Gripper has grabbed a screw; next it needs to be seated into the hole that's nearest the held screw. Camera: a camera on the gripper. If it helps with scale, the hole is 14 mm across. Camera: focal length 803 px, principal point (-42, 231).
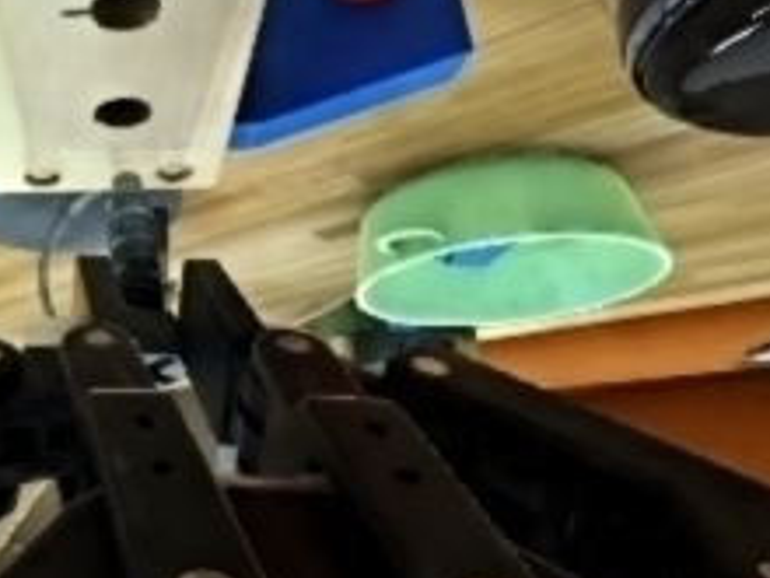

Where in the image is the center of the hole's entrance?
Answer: (122, 114)

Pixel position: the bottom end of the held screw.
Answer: (126, 180)

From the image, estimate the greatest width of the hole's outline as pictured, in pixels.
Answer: 58 px

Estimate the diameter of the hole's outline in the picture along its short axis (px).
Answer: 30 px

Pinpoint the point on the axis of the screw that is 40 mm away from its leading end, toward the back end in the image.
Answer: (140, 324)

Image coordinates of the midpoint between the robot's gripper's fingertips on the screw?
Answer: (141, 300)

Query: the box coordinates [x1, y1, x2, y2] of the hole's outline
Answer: [94, 98, 151, 128]

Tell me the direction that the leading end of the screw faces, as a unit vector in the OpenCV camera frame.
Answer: [0.05, -0.81, 0.58]

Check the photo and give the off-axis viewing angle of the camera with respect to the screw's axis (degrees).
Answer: 50.9°

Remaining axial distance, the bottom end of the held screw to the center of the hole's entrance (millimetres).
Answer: 16.8 mm

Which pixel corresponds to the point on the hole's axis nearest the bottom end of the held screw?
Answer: (124, 174)

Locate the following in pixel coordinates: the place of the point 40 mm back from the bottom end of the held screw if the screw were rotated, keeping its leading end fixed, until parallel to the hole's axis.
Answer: (131, 339)

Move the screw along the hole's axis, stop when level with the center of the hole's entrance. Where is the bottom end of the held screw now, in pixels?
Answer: (124, 121)

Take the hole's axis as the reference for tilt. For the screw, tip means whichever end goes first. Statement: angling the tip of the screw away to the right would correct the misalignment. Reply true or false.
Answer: true

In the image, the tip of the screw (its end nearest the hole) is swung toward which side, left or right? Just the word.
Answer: left

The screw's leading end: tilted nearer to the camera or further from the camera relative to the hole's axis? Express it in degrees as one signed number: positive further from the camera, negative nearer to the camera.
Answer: 12.1

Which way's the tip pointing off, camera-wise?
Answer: Away from the camera.

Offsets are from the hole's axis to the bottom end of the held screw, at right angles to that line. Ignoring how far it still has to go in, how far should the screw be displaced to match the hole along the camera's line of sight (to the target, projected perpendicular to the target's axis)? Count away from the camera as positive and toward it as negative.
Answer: -3.4 mm

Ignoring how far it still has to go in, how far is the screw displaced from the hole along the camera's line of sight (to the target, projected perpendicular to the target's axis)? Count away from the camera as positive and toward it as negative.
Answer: +3.4 mm
